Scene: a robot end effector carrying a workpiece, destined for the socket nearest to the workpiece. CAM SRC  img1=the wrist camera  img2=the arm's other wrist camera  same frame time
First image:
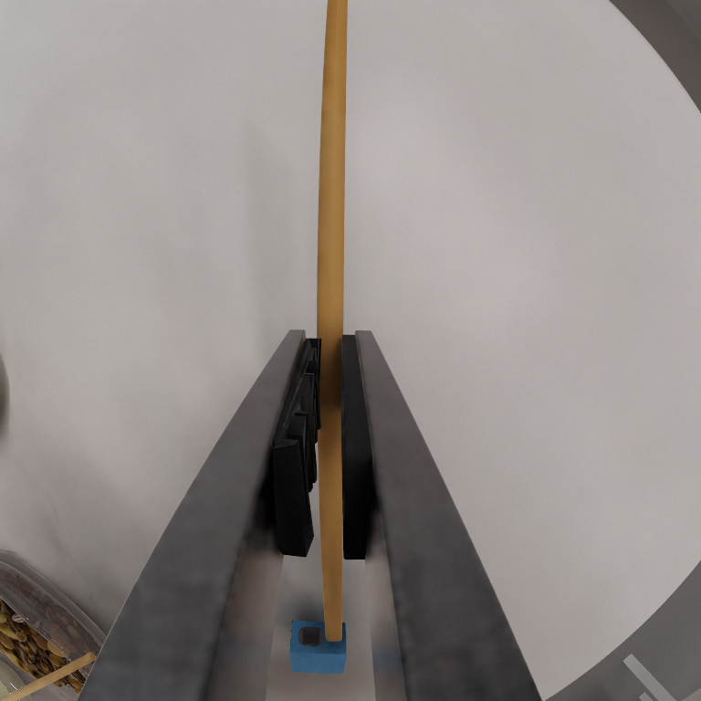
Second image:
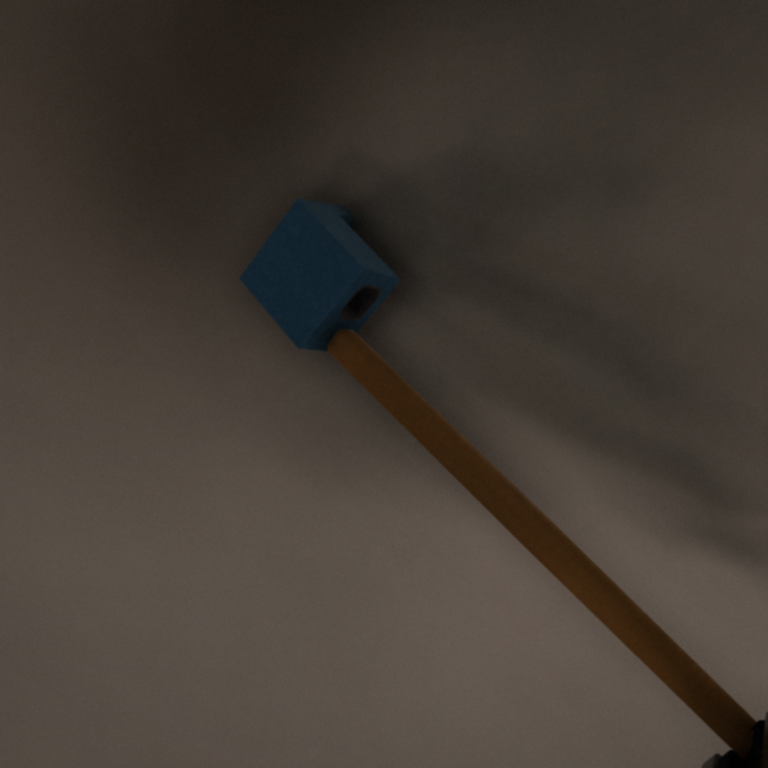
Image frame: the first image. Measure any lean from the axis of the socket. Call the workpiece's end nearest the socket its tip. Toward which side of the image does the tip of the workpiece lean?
Right

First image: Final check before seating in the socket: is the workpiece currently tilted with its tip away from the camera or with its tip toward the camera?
It is tilted with its tip 2° toward the camera.

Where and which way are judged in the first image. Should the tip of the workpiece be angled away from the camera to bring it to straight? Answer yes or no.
yes
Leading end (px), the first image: [333, 636]
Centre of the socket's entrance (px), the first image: [310, 636]
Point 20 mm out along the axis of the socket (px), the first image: [311, 614]
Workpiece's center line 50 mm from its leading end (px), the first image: [332, 566]
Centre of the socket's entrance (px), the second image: [360, 303]
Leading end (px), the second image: [338, 338]
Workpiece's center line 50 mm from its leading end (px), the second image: [496, 492]
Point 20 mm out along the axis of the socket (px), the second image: [416, 364]
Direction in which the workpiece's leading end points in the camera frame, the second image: [-0.67, -0.66, 0.33]
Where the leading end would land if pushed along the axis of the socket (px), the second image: [334, 334]
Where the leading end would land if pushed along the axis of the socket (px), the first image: [333, 637]
